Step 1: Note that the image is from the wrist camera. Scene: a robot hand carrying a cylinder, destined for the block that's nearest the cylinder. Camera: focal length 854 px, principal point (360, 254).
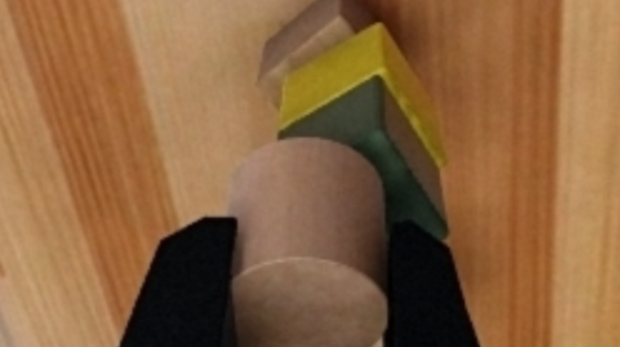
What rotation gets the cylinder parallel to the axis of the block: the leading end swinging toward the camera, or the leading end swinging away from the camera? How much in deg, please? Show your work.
Leading end at (306, 195)
20 mm back along its center line: (304, 277)
If it were straight, that would be at (301, 257)
The difference has a component of 21.9 px away from the camera
At about 4.85 px/mm, that's 21.9 / 4.85 = 4.5 mm
Its back end leans asin(4.5 / 20) = 13° that way, so its leading end points toward the camera
Final answer: 13 degrees away

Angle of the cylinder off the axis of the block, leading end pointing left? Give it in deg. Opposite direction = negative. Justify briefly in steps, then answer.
Leading end at (306, 195)
20 mm back along its center line: (304, 277)
If it were straight, that would be at (301, 257)
The difference has a component of 2.4 px right
At about 5.98 px/mm, that's 2.4 / 5.98 = 0.4 mm
Its back end leans asin(0.4 / 20) = 1° that way, so its leading end points left
Final answer: 1

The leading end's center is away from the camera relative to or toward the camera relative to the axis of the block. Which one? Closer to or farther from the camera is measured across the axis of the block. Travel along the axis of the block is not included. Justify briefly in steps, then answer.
Leading end at (306, 195), block at (360, 217)
Gap along the axis ≈ 4.7 mm
Pushed straight on, it lands at (307, 183)
Its miss has a component of 33.2 px toward the camera
Scale that way ≈ 4.46 px/mm
Offset = 33.2 / 4.46 = 7.4 mm
Final answer: toward

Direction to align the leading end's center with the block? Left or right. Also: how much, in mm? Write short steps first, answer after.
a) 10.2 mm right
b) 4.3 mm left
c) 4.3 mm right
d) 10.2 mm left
Leading end at (306, 195), block at (360, 217)
Gap along the axis ≈ 4.7 mm
Pushed straight on, it lands at (307, 183)
Its miss has a component of 53.3 px left
Scale that way ≈ 5.2 px/mm
Offset = 53.3 / 5.2 = 10.2 mm
Final answer: a
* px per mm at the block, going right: 5.1
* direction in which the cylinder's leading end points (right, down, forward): [-0.02, -0.74, 0.67]
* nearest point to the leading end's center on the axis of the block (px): (360, 231)
